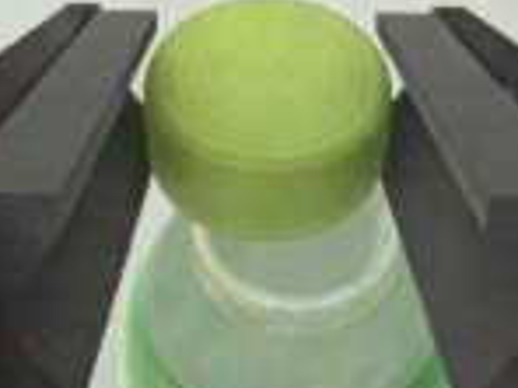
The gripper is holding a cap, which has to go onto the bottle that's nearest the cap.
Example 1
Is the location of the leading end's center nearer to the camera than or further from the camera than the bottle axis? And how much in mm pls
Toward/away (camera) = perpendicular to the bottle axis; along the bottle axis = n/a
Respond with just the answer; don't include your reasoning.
Nearer, 2.2 mm
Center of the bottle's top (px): (297, 171)
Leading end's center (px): (267, 143)
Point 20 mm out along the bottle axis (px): (301, 72)
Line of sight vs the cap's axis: 40 deg
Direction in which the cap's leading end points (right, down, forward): [0.00, 0.68, 0.73]
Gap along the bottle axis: 8.8 mm
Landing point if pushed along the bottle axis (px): (267, 183)
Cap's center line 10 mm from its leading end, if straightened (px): (267, 91)
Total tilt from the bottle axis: 2 deg
